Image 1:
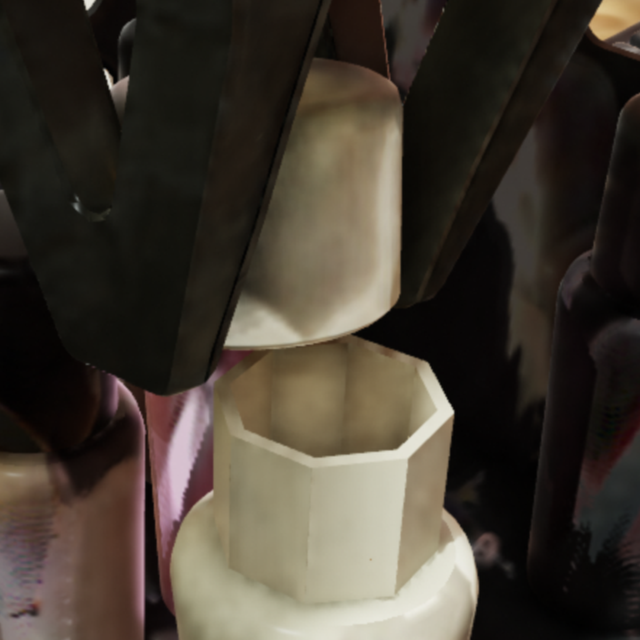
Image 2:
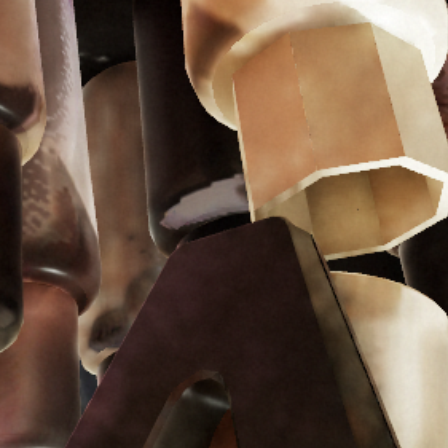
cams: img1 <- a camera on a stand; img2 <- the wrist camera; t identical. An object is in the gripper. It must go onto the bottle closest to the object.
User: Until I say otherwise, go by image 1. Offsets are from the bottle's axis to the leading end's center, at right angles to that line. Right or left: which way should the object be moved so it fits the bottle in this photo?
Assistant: right
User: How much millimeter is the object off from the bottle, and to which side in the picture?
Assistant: 7.8 mm to the left
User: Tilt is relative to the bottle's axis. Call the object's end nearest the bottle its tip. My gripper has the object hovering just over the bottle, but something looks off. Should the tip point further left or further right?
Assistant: Further left.
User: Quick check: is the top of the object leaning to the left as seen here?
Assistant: Yes.
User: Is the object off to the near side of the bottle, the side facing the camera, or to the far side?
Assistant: far
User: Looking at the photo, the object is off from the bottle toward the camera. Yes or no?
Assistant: No
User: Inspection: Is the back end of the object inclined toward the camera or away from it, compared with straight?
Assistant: The back end is inclined 12° away from the camera.
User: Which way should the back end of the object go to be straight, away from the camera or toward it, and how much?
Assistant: Toward the camera, 12 degrees.
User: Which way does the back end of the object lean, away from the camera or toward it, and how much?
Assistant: Away from the camera, 12 degrees.
